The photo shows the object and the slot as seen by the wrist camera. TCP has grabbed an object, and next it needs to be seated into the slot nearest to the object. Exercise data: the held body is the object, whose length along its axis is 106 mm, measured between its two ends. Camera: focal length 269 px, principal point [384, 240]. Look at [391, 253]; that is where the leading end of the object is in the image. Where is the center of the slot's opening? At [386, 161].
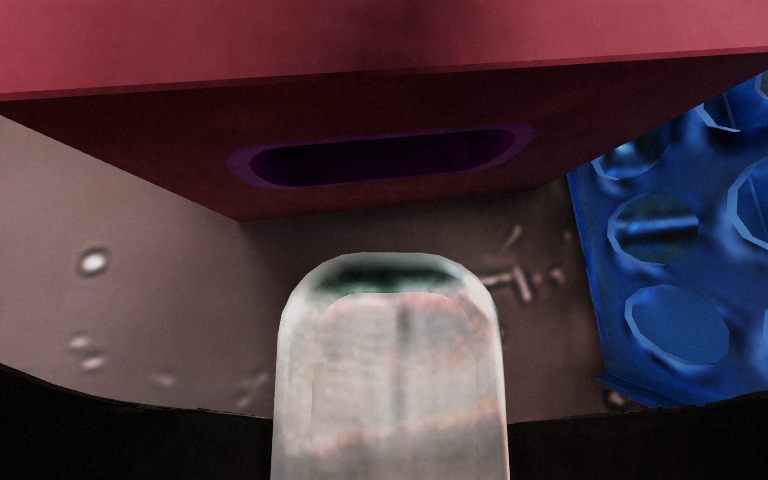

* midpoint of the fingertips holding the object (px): [391, 416]
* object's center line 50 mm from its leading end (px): [391, 437]
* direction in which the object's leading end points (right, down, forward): [0.00, -0.99, 0.13]
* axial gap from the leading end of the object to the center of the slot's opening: 21 mm
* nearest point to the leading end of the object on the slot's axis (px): [397, 246]
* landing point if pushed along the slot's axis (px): [381, 185]
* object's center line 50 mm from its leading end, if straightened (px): [415, 435]

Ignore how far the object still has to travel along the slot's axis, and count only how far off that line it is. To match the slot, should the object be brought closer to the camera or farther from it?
Closer

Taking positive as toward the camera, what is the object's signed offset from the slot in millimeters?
-17 mm

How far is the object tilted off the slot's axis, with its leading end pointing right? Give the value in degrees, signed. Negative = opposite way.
8

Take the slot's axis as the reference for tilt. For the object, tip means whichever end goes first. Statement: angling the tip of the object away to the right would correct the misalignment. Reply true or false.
false

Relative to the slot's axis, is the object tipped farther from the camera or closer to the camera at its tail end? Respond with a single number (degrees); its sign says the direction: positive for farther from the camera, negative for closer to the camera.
0
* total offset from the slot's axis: 17 mm
